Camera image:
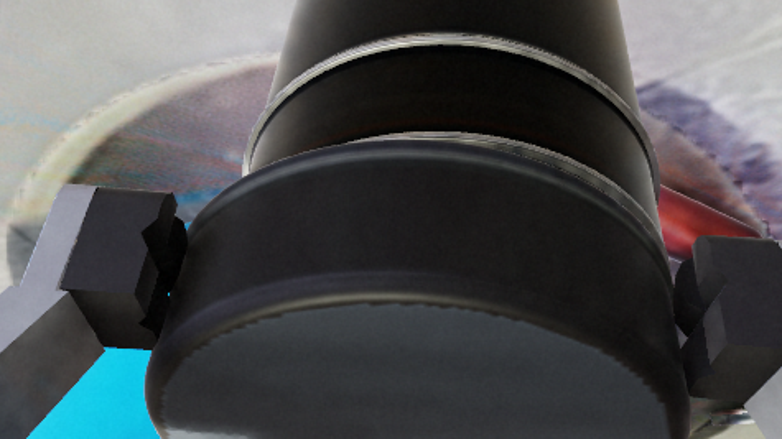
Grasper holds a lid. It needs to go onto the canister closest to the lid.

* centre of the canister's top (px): [443, 295]
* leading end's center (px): [419, 311]
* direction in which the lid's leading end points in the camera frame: [0.07, -0.71, 0.70]
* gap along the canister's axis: 8.0 mm
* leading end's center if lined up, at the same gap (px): [441, 333]
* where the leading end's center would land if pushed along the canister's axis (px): [422, 273]
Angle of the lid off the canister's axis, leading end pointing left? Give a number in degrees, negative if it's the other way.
1
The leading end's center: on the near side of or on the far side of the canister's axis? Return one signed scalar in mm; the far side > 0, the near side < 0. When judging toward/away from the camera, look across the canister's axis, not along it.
-6.3
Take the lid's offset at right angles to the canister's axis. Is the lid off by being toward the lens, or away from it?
Toward the lens, 6.3 mm.
